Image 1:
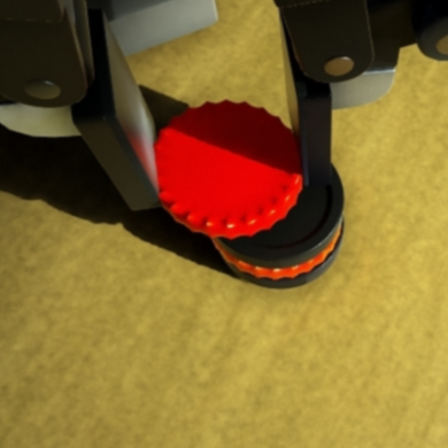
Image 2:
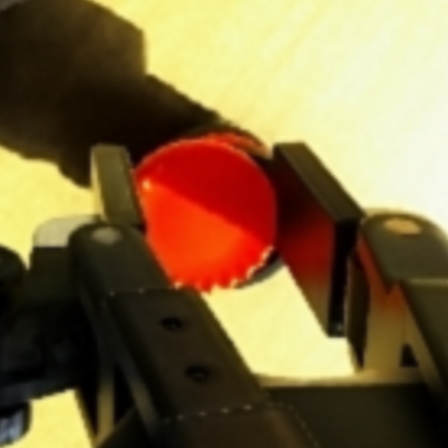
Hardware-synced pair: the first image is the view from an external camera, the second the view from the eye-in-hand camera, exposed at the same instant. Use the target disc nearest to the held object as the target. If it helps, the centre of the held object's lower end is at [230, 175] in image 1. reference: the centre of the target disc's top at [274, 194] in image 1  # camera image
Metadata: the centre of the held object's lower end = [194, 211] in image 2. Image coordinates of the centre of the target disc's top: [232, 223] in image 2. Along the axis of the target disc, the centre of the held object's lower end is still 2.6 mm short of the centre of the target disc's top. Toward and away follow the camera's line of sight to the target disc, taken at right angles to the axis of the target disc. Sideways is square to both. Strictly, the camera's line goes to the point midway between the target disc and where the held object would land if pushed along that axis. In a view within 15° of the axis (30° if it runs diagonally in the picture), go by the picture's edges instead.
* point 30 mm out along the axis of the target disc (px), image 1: [266, 124]
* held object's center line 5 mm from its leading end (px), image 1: [227, 163]
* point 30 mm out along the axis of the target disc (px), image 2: [275, 300]
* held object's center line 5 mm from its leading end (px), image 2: [199, 220]
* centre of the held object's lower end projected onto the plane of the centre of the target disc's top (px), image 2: [192, 205]
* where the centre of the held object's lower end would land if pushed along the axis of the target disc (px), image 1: [232, 180]
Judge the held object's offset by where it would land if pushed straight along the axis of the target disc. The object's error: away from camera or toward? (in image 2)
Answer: Toward the camera.
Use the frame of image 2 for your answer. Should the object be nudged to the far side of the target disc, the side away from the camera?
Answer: Yes
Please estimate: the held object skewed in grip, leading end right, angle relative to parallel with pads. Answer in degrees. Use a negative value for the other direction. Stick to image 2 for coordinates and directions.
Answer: 0
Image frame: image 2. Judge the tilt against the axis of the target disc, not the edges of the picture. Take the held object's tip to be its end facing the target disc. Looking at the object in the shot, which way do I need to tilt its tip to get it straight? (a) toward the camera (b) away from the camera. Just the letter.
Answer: a
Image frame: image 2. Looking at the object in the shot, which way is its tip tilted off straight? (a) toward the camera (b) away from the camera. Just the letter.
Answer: b
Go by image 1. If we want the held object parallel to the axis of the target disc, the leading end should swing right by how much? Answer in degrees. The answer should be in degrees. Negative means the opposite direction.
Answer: -1
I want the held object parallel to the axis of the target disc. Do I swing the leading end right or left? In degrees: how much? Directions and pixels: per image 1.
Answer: left, 1°
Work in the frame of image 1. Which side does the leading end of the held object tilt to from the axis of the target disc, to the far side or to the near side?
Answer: near side
